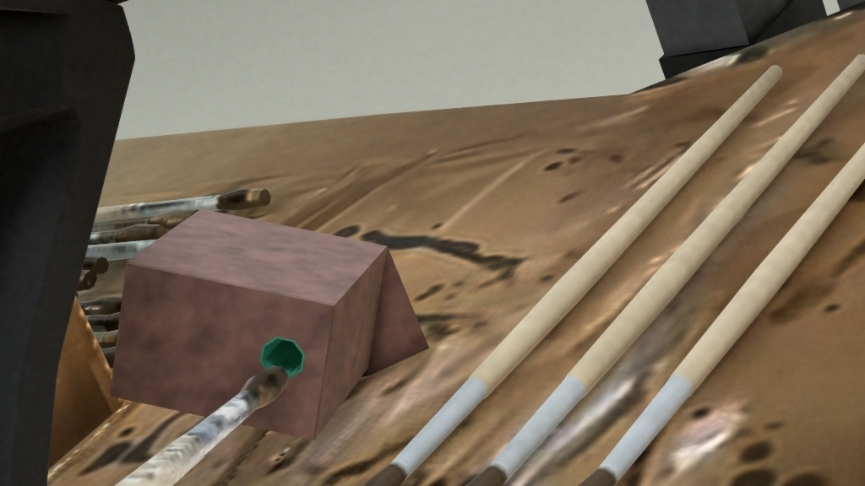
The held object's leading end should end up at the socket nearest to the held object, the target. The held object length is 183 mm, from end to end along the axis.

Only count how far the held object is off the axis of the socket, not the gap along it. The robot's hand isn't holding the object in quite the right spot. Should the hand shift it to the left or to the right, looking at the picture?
It should shift it to the left.
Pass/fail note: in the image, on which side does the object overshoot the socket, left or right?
Right
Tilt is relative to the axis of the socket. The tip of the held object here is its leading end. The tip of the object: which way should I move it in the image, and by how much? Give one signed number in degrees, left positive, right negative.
3°
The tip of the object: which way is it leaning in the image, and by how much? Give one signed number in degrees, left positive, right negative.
-3°
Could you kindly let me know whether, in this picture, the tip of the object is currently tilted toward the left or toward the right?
The tip is tilted toward the right.
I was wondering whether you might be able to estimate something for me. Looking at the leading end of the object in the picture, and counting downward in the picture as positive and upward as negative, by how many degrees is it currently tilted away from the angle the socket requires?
+2°
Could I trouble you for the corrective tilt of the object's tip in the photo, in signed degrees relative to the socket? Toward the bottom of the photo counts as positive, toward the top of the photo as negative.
-2°
